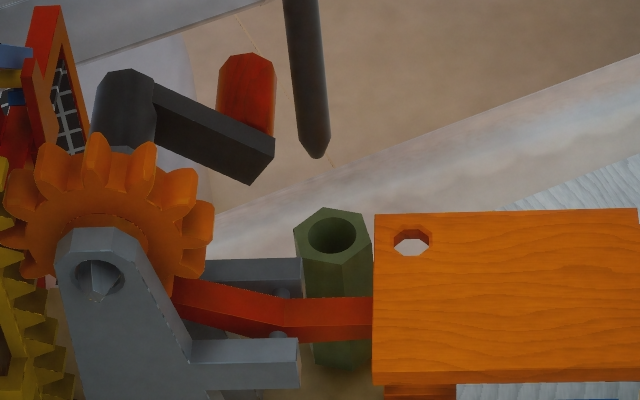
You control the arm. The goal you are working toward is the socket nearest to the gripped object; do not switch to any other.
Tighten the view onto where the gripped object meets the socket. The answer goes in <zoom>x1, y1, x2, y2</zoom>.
<zoom>190, 50, 450, 310</zoom>
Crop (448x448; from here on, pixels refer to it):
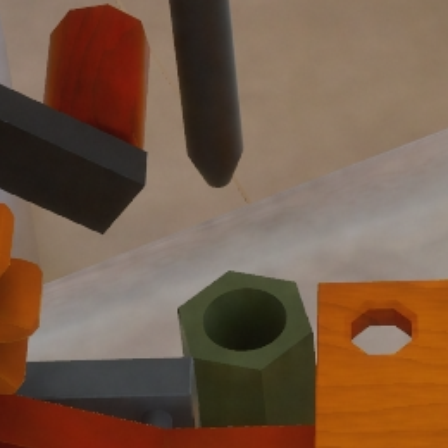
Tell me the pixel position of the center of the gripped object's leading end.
(218, 179)
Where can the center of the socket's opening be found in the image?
(244, 319)
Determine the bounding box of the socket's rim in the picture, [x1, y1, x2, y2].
[202, 288, 286, 350]
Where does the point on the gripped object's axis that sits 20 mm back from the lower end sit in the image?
(208, 87)
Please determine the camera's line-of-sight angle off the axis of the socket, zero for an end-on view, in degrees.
42
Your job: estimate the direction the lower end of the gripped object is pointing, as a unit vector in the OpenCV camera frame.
[0.07, 0.69, 0.72]
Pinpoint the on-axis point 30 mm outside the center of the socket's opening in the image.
(231, 191)
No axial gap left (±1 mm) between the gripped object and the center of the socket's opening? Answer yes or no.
no
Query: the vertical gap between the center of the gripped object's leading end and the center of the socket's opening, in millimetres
29
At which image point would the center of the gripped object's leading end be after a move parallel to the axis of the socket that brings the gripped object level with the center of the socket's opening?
(232, 301)
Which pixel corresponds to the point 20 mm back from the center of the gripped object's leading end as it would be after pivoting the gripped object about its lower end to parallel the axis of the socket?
(208, 87)
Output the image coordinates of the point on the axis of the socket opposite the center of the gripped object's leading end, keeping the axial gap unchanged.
(231, 197)
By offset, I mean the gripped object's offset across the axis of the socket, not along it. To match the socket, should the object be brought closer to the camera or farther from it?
Closer
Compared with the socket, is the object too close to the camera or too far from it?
Too far
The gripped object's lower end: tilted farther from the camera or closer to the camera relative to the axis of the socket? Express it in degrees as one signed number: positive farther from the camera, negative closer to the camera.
0
